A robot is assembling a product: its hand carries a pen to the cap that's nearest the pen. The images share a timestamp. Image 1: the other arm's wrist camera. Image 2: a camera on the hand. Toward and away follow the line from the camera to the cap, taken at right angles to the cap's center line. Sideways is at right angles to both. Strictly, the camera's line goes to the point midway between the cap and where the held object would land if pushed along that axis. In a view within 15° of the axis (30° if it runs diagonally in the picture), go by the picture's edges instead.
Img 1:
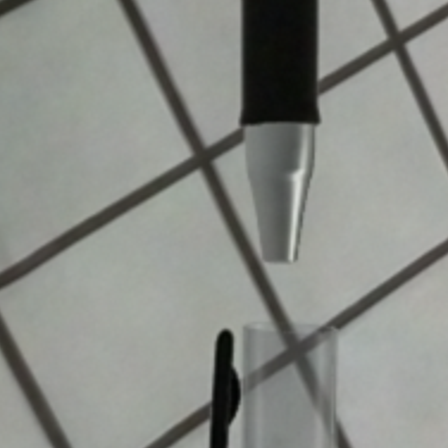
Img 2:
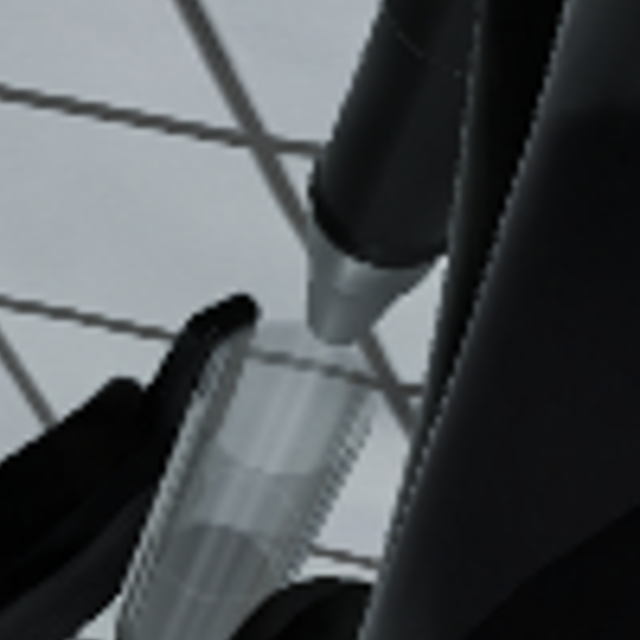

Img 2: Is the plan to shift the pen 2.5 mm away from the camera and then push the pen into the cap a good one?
No. That move goes the wrong way. Move the pen 2.5 mm towards the camera. Then push it straight in.
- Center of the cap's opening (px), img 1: [289, 327]
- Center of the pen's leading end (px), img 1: [279, 263]
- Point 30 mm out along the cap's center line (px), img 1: [291, 51]
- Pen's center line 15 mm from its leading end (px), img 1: [279, 128]
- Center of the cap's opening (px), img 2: [286, 399]
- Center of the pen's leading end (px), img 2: [337, 319]
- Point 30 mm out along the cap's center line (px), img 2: [378, 172]
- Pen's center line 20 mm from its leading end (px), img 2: [410, 154]
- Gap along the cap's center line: 6.8 mm
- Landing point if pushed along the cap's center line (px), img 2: [317, 366]
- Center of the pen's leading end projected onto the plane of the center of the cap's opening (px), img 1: [279, 324]
